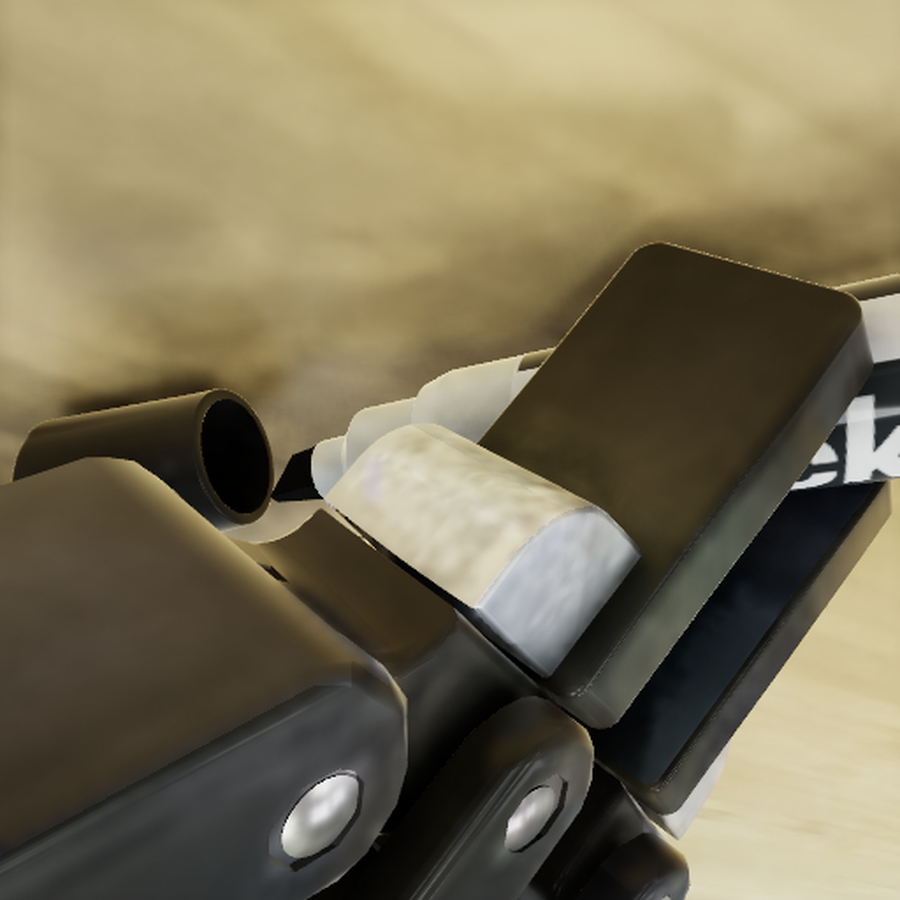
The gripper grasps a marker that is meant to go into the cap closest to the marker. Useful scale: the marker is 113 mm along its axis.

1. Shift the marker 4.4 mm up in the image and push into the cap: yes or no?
No. Swing the marker's tail end 3° up in the image and 3° farther from the camera, pivoting on its leading end. Then make that move, and guide it straight in.
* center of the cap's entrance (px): x=237, y=456
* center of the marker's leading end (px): x=275, y=487
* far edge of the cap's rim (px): x=266, y=450
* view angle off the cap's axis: 58°
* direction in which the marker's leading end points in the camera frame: [-0.91, 0.15, 0.40]
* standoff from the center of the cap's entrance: 2.8 mm
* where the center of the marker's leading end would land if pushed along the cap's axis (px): x=254, y=492
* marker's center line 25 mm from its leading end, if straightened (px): x=482, y=440
